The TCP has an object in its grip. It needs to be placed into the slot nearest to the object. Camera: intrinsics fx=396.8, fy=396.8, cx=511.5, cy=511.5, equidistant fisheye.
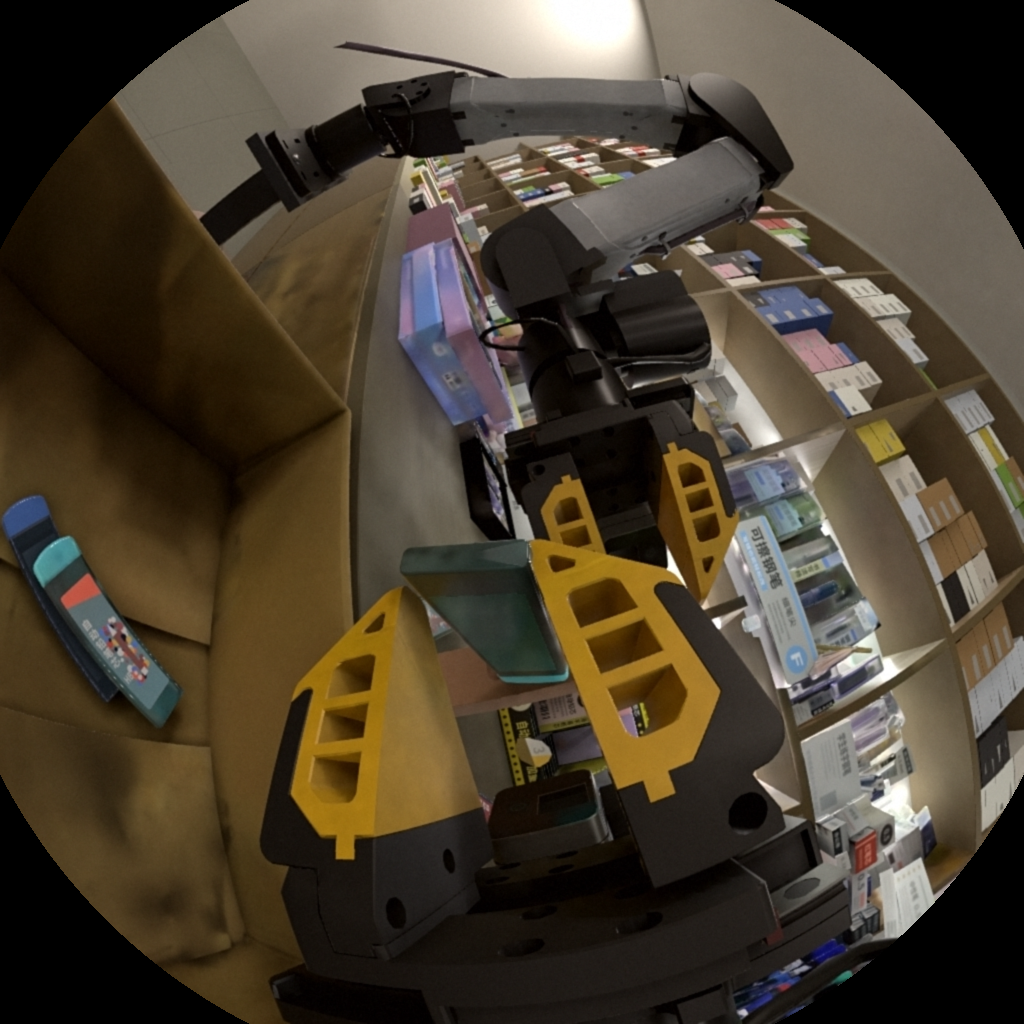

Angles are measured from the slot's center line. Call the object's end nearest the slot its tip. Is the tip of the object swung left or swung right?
It's swung left.
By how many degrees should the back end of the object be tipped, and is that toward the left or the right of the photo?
6°, toward the left.
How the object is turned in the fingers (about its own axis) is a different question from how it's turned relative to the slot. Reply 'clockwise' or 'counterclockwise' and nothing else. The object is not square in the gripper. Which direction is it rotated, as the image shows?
clockwise
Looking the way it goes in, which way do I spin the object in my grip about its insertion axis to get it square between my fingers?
Counterclockwise
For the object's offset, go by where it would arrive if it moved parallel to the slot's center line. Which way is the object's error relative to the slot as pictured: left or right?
Right
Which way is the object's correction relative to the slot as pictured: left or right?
Left
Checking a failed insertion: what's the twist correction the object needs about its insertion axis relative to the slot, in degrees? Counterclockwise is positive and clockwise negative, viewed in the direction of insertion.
11°
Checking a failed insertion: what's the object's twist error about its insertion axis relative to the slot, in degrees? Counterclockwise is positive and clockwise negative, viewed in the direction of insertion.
-11°
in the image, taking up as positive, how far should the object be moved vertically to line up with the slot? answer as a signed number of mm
+8.3 mm
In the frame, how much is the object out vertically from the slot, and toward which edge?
8.3 mm, toward the bottom edge
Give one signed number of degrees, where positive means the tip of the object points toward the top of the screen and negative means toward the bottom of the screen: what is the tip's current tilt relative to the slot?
-4
